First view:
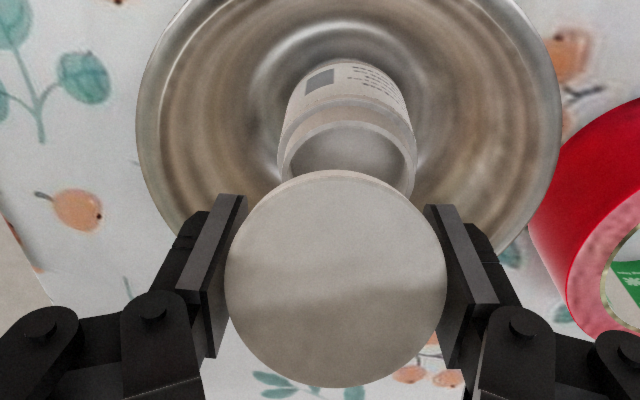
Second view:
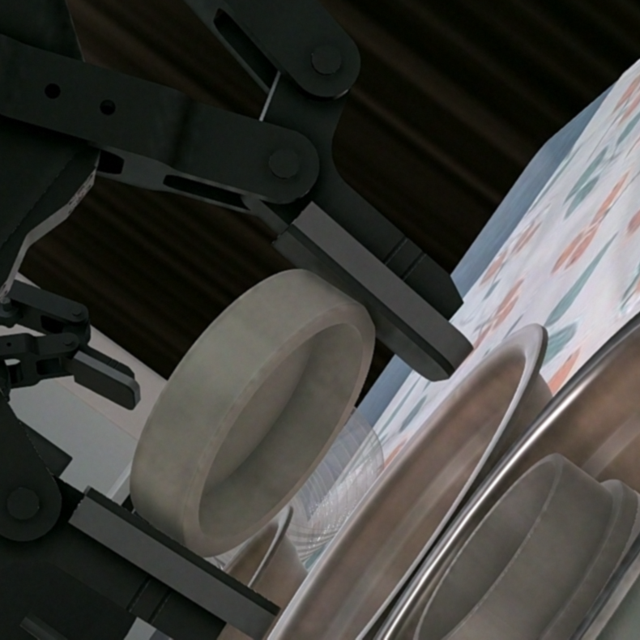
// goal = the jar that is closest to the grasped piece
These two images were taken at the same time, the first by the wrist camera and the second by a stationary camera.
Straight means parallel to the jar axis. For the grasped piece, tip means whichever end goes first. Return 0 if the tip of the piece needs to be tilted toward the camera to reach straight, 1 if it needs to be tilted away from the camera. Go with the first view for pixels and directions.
0

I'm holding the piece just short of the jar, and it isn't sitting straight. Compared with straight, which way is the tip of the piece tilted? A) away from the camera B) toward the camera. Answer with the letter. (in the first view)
A

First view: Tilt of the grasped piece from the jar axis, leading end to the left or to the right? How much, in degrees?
Left, 2°

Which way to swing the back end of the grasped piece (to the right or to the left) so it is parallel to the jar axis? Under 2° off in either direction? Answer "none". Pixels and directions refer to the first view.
Left

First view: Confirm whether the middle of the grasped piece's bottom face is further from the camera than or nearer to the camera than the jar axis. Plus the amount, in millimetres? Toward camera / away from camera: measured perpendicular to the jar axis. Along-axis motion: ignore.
Further, 0.5 mm
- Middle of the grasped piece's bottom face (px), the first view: (334, 270)
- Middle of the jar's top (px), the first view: (347, 181)
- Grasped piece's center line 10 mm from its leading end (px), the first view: (335, 284)
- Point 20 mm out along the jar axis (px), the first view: (348, 219)
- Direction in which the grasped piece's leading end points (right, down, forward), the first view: [0.00, -0.18, 0.98]
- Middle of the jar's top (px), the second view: (485, 553)
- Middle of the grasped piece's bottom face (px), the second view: (283, 432)
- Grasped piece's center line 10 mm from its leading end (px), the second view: (238, 401)
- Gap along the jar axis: 40.6 mm
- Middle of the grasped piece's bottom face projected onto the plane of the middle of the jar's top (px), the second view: (473, 572)
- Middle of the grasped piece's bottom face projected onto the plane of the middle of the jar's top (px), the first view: (335, 183)
